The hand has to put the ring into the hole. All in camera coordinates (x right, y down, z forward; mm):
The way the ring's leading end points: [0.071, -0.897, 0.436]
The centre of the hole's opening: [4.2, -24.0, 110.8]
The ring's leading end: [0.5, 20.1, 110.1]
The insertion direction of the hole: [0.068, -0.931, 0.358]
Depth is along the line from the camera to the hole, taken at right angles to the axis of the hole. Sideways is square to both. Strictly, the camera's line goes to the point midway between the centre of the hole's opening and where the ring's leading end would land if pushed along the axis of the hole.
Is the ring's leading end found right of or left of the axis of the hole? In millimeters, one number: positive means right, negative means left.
-0.9
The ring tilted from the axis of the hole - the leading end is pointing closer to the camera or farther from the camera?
farther
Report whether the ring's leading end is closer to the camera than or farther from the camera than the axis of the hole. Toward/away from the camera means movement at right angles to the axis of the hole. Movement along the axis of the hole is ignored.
farther
